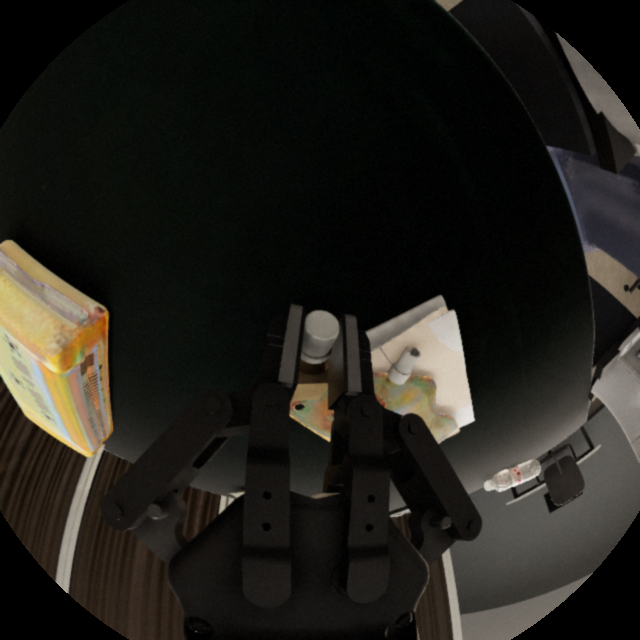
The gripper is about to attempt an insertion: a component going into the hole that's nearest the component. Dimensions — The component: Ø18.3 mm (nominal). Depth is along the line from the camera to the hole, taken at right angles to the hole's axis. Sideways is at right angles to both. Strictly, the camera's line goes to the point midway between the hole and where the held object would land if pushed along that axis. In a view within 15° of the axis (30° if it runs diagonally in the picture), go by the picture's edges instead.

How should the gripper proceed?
Move the component 2.9 mm away from the camera. Then guide it straight in.
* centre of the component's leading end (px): x=312, y=346
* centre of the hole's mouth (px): x=310, y=355
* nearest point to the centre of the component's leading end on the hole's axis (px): x=316, y=342
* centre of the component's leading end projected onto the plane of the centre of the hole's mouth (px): x=306, y=359
